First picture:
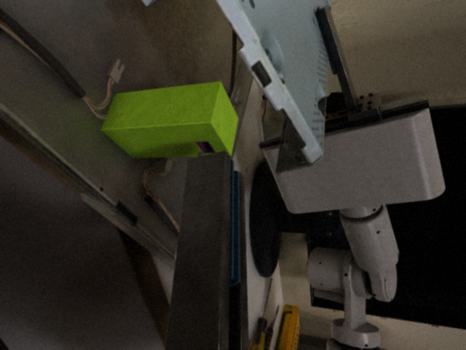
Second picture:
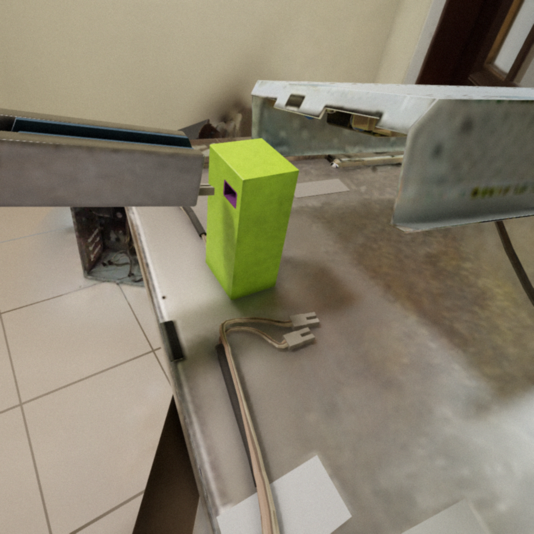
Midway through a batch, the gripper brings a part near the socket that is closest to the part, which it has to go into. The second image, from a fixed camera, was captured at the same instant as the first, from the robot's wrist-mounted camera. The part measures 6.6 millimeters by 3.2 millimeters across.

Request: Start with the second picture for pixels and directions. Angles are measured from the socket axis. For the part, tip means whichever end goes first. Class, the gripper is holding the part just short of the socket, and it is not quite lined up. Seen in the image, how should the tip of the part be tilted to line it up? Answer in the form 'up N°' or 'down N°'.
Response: up 8°
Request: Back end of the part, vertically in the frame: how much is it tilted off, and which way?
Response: 8°, up
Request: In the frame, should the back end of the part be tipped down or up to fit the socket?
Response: down
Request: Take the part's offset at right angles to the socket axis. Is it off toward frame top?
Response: Yes
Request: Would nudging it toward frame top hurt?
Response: Yes
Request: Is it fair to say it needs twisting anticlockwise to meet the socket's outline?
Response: No
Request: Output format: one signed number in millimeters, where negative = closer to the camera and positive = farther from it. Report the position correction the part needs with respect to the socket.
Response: -2
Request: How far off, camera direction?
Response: 2 mm too far from the camera.
